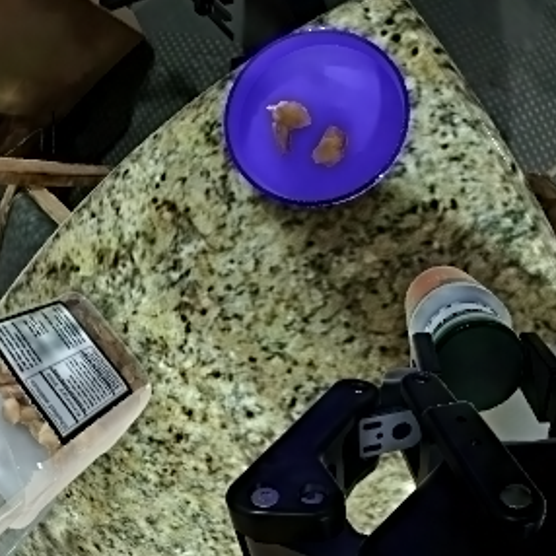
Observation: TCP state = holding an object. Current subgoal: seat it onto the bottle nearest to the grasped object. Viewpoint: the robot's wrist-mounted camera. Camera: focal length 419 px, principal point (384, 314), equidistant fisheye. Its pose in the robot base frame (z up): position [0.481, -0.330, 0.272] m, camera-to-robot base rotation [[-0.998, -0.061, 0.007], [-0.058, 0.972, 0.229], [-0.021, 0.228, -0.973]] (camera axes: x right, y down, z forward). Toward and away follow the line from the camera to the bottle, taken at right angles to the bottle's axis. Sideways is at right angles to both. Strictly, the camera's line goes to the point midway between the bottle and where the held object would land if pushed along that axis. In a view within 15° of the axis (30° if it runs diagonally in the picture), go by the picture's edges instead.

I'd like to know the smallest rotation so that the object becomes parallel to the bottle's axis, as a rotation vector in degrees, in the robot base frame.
[4, 1, 0]
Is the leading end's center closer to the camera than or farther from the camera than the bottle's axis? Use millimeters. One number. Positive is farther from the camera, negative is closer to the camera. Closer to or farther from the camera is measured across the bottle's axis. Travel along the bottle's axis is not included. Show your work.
Leading end at (472, 355), bottle at (470, 351)
Gap along the axis ≈ 6.0 mm
Pushed straight on, it lands at (469, 351)
Its miss has a component of 0.6 px closer to the camera
Scale that way ≈ 2.18 px/mm
Offset = 0.6 / 2.18 = 0.3 mm
=> -0.3
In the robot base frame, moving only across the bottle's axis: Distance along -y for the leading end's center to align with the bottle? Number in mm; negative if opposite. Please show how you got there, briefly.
Move right ≈ 0.1 mm, along [-0.83, -0.56, 0.00]
Move farther from the camera ≈ 0.3 mm, along [-0.56, 0.83, 0.00]
y: 0.1 × -0.56 + 0.3 × 0.83 = 0.2 mm
=> -0.2
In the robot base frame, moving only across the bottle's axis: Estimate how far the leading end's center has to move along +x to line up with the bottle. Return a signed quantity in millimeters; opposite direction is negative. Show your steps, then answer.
Move right ≈ 0.1 mm, along [-0.83, -0.56, 0.00]
Move farther from the camera ≈ 0.3 mm, along [-0.56, 0.83, 0.00]
x: 0.1 × -0.83 + 0.3 × -0.56 = -0.3 mm
=> -0.3
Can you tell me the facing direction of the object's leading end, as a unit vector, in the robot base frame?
[0.02, -0.08, -1.00]
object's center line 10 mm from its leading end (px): (477, 366)
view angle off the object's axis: 26 degrees
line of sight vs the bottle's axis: 21 degrees
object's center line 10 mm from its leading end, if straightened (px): (476, 364)
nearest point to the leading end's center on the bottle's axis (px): (472, 356)
